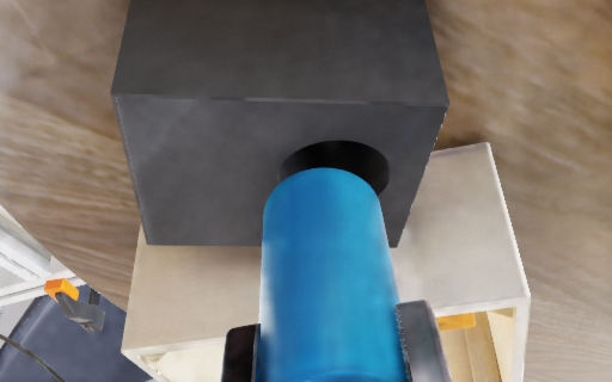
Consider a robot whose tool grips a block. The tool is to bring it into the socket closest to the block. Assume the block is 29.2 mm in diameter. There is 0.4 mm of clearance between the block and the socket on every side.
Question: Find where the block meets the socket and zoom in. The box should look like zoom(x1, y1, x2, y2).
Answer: zoom(140, 32, 490, 382)
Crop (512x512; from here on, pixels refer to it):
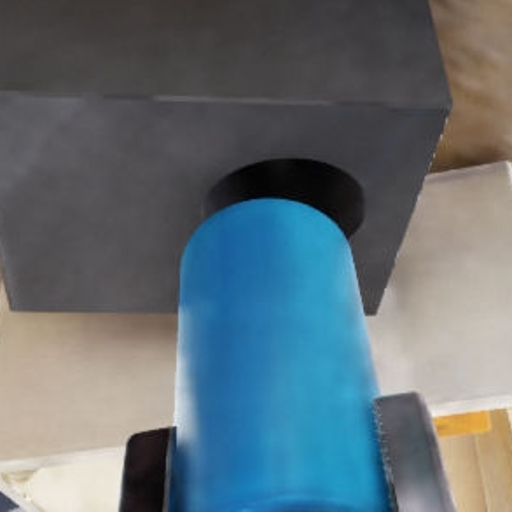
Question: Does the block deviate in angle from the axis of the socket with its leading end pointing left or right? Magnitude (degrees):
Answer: Left, 1 degree
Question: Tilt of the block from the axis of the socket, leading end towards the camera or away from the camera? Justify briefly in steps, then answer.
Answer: If it were straight, the block would be seen about 56° from end-on
It's seen about 38° from end-on
Its rear end leans 56 - 38 = 18° towards the camera, so its leading end points away from the camera
So: Away
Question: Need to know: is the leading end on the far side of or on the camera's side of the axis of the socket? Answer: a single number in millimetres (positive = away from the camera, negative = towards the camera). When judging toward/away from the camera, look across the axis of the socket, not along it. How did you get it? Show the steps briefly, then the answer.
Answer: Leading end at (266, 267), socket at (284, 213)
Gap along the axis ≈ 13.0 mm
Pushed straight in, it lands at (263, 208)
Its miss has a component of 6.4 px towards the camera
Scale that way ≈ 3.43 px/mm
Offset = 6.4 / 3.43 = 1.9 mm
So: -1.9
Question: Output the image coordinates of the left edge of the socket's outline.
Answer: (201, 218)
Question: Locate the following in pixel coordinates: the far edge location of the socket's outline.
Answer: (286, 260)
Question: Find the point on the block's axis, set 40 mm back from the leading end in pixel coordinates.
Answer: (281, 449)
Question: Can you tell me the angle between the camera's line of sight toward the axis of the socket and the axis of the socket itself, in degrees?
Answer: 52 degrees
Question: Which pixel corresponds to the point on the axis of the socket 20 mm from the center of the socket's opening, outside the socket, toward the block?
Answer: (291, 307)
